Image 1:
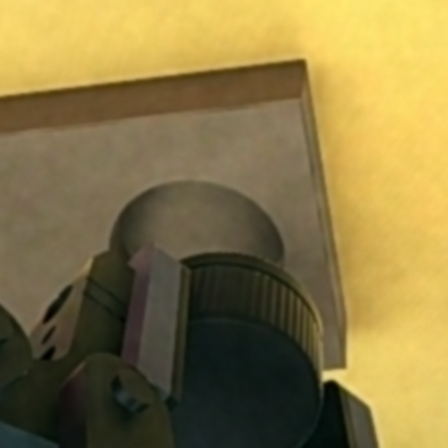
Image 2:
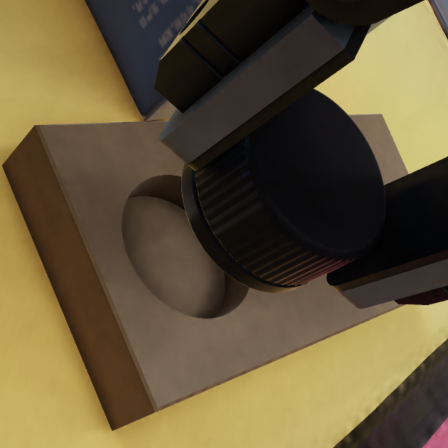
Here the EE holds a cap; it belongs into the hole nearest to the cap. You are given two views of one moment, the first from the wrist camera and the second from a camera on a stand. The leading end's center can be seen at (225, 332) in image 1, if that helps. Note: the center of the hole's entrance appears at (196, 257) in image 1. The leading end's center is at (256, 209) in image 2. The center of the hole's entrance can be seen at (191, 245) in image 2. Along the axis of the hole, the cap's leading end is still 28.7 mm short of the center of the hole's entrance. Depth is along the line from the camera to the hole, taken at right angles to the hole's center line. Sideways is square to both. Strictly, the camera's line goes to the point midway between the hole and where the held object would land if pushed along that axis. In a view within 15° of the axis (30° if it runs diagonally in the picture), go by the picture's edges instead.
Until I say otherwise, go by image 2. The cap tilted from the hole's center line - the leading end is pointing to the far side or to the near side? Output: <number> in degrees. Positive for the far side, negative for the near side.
3

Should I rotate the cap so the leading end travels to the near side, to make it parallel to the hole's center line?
Yes

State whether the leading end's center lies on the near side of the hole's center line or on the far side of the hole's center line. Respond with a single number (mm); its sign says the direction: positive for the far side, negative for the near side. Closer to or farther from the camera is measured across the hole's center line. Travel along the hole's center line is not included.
-9.9

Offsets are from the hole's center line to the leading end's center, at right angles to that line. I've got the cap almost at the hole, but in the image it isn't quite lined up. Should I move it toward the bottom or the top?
top
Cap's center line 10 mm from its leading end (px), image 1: (221, 371)
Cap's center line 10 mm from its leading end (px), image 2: (293, 186)
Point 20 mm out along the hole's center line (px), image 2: (251, 203)
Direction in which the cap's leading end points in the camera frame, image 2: [-0.65, 0.28, 0.70]
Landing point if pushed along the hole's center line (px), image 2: (165, 271)
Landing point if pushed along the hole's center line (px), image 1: (241, 233)
